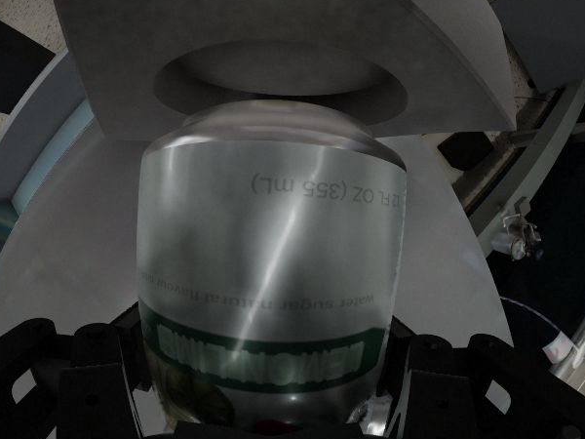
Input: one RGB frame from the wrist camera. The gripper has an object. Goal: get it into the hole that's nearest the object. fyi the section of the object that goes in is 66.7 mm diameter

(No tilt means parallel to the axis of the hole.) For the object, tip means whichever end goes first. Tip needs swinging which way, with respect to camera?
Toward the camera.
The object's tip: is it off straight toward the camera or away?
Away, by 5°.
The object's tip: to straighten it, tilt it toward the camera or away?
Toward, by 5°.
